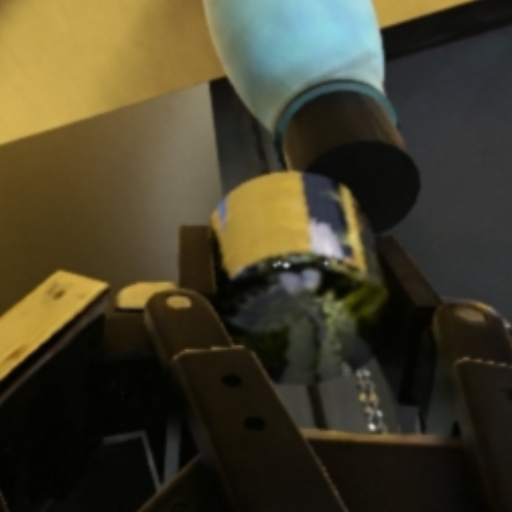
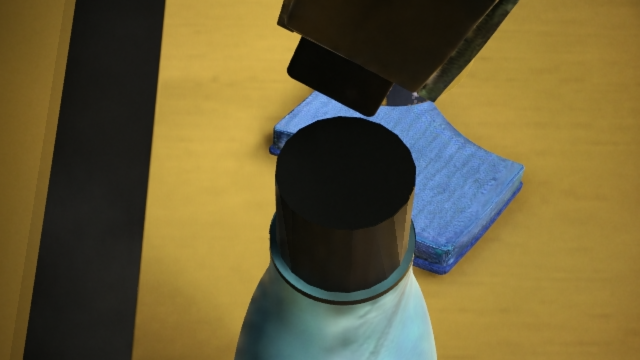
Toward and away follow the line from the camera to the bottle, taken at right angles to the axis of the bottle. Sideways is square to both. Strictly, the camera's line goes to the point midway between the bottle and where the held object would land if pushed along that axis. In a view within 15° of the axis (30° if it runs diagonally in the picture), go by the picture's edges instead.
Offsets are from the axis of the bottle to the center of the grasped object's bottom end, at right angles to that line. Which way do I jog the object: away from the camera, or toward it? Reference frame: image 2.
toward
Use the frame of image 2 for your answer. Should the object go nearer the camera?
Yes
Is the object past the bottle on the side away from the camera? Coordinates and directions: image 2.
Yes
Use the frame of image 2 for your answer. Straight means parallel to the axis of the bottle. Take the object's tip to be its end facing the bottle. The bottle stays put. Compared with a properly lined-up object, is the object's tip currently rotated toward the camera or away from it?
The tip is rotated 4° toward the camera.
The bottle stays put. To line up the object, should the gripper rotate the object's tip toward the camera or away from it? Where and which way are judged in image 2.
Rotate the tip 4° away from the camera.
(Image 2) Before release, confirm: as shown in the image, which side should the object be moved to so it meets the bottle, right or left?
Left
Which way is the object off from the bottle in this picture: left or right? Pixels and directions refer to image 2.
right
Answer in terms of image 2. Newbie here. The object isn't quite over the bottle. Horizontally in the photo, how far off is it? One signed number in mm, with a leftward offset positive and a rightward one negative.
-8.6 mm
